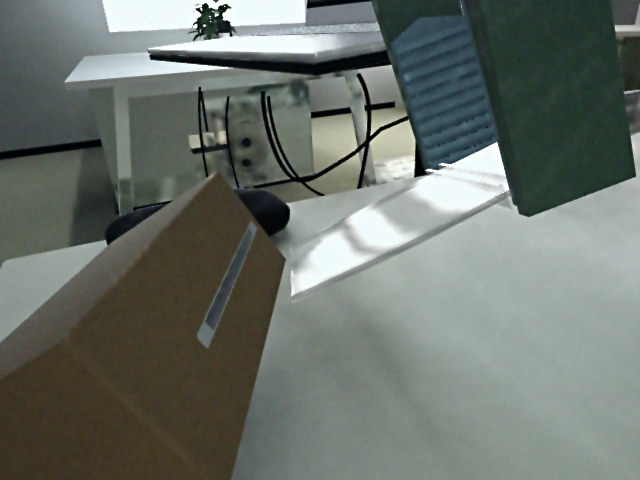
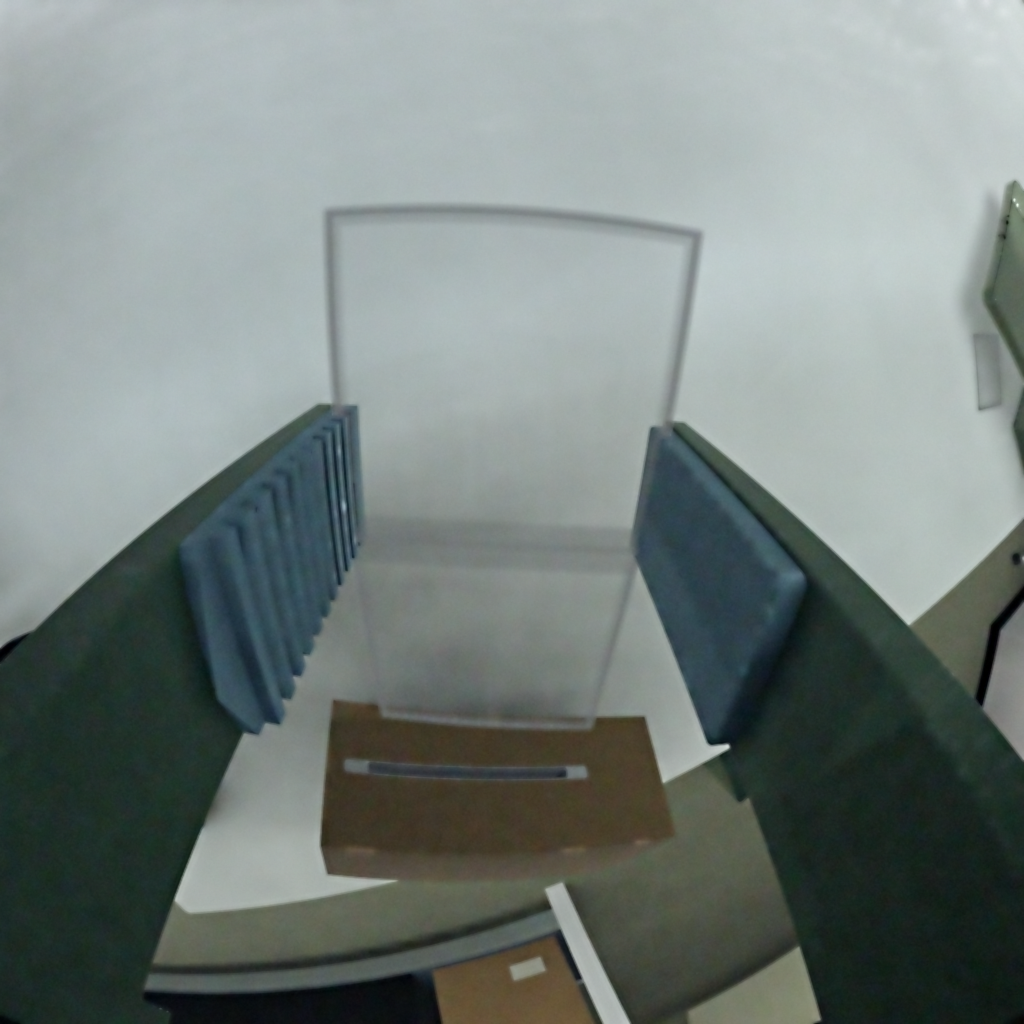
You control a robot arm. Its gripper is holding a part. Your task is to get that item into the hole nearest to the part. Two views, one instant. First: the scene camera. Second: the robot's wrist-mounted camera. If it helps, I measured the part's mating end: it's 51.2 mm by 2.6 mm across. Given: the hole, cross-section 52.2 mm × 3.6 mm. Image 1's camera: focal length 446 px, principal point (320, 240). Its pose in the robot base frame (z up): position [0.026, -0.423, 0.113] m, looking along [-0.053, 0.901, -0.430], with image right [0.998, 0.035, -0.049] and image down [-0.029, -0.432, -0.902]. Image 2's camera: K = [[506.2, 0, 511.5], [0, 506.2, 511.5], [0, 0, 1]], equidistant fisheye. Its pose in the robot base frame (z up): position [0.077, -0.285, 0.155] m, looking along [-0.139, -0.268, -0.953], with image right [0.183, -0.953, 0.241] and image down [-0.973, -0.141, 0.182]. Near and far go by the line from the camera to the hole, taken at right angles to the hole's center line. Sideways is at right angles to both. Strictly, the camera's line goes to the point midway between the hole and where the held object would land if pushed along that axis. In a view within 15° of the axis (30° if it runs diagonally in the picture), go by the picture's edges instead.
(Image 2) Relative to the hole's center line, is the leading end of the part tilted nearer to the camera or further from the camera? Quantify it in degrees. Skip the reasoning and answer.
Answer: nearer, 0.8°

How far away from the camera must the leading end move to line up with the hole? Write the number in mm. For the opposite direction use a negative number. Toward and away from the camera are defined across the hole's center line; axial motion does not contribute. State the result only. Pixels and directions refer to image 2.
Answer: -7

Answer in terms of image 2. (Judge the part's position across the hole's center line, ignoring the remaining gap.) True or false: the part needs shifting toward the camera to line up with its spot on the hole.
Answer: True

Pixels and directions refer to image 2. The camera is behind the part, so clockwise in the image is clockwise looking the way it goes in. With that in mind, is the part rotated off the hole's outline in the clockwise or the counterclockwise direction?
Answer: It's rotated off in the clockwise direction.
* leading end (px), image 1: (289, 270)
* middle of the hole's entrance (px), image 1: (234, 269)
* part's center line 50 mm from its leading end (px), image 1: (455, 187)
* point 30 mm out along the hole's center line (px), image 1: (325, 215)
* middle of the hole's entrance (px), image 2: (471, 772)
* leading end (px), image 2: (486, 725)
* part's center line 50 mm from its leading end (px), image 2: (494, 563)
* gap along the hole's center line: 13 mm
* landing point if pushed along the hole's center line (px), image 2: (474, 746)
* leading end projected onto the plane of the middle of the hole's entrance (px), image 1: (250, 292)

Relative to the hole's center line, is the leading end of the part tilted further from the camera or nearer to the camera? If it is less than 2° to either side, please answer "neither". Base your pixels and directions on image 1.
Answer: nearer

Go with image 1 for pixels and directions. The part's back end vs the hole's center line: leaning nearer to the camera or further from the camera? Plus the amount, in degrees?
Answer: further, 14.0°
